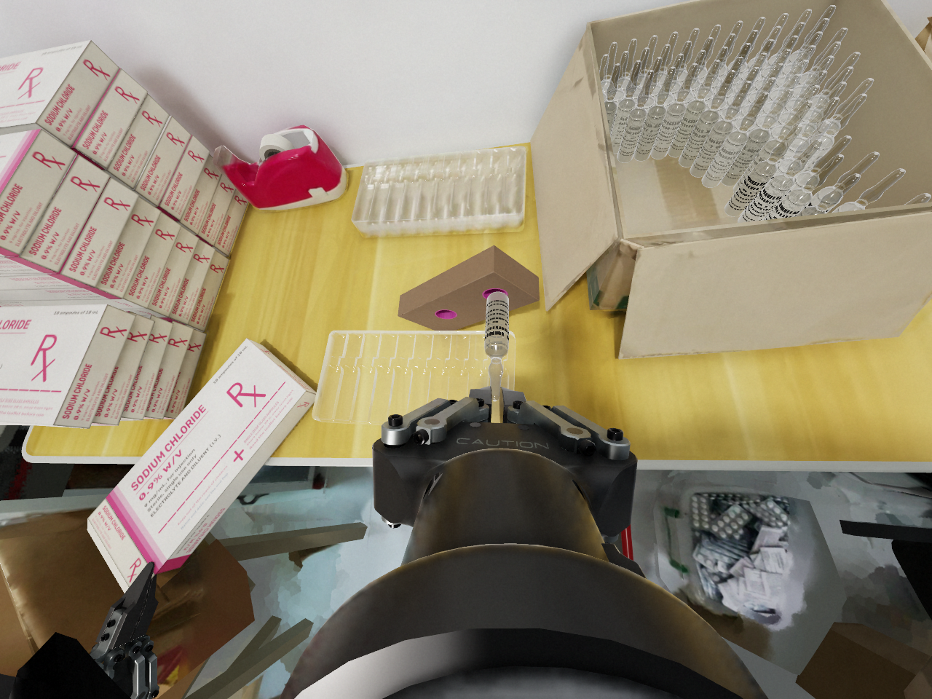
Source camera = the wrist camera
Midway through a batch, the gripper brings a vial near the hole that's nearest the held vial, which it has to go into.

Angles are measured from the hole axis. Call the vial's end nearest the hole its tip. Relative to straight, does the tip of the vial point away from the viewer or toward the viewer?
away

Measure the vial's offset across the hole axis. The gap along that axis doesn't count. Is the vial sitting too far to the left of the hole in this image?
No

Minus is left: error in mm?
2.3 mm

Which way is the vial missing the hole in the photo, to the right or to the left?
It's missing it to the right.
